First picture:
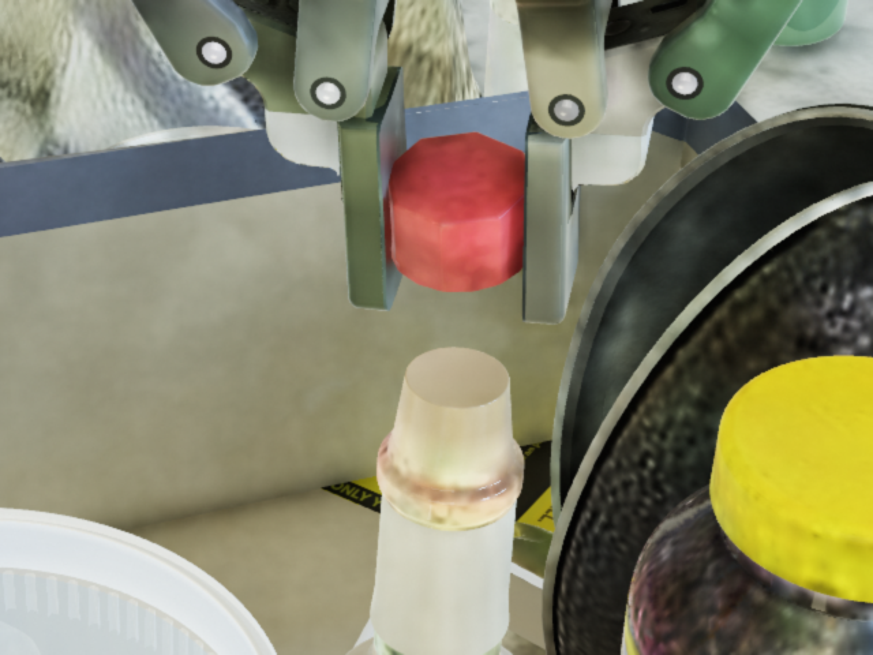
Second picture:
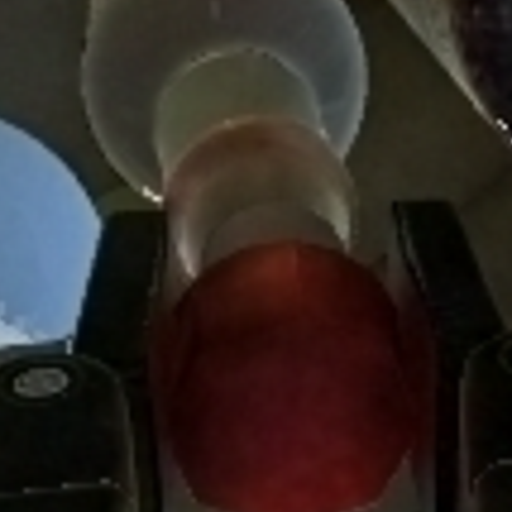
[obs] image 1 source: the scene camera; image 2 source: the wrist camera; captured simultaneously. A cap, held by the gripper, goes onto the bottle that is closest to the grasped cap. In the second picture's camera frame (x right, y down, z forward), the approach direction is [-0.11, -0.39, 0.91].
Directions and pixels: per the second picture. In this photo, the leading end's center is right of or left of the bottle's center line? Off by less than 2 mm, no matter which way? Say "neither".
neither
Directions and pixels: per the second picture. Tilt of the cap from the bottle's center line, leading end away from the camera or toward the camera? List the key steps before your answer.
If it were straight, the cap would be seen about 26° from end-on
It's seen about 32° from end-on
Its tail end leans 32 - 26 = 6° away from the camera, so its leading end points toward the camera
Answer: toward
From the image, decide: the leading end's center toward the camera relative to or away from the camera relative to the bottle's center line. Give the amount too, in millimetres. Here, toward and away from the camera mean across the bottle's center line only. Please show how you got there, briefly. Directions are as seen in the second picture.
The second picture: leading end at (284, 346), bottle at (274, 272)
The first picture: leading end at (461, 244), bottle at (457, 376)
Let g be the gap along the axis, d the offset away from the second picture's camera, and s the offset to the right in the second picture
s ≈ -0.8 mm
In the second picture it looks 7.6 mm out along the axis: 0.39 g + 0.92 d + 0.01 s = 7.6
In the first picture it looks 22.2 mm out along the axis: 0.81 g - 0.59 d + 0.03 s = 22.2
Solving: g = 25.6 mm, d = -2.6 mm
Answer: toward, 2.6 mm
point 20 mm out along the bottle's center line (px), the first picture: (464, 280)
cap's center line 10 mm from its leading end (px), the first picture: (459, 198)
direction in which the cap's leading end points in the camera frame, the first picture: [0.03, 0.75, 0.66]
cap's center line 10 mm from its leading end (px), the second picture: (289, 402)
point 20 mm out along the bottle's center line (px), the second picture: (291, 343)
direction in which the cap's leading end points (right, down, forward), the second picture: [-0.05, -0.51, 0.86]
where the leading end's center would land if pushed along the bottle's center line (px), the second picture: (263, 255)
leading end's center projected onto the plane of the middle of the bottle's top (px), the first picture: (452, 368)
